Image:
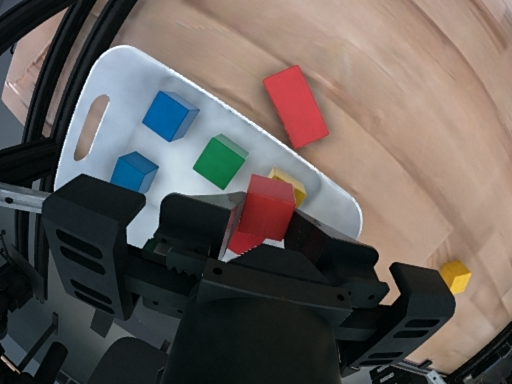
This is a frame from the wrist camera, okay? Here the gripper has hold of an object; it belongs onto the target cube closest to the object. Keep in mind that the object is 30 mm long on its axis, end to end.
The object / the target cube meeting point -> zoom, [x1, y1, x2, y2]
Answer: [210, 140, 330, 260]
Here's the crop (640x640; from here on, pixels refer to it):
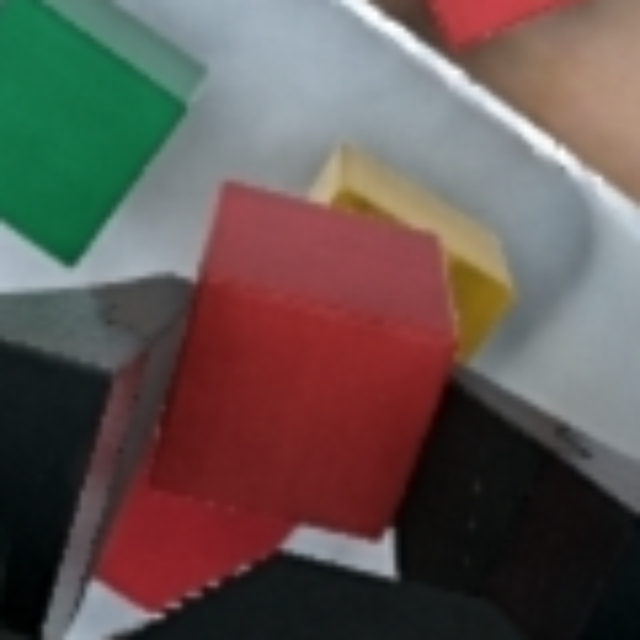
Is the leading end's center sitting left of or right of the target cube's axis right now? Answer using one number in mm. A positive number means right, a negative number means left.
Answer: -9.9
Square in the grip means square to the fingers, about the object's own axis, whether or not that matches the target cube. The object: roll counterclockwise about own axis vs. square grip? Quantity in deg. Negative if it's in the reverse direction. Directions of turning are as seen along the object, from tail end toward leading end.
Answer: +2
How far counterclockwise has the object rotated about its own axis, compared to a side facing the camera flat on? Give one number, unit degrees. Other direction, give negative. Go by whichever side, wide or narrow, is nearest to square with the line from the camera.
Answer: -13
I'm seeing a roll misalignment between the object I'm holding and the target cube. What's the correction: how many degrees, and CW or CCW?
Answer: 16° CW
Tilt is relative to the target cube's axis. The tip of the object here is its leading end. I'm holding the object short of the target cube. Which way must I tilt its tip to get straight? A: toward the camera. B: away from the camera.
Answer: B
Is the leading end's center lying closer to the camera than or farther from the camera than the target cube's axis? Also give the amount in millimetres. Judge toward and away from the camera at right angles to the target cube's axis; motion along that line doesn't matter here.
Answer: 6.7 mm closer
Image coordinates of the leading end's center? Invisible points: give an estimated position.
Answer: [303, 302]
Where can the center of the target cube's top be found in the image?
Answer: [374, 325]
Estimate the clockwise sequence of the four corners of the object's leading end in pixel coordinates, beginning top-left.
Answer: [222, 174], [443, 232], [378, 418], [171, 368]
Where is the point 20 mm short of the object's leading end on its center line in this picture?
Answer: [299, 376]
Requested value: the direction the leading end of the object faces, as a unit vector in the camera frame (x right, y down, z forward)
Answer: [0.06, -0.44, 0.90]
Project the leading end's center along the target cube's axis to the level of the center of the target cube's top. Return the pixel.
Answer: [306, 280]
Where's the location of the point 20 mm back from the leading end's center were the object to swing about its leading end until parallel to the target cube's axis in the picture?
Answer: [298, 359]
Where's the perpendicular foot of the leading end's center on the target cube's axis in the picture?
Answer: [375, 349]
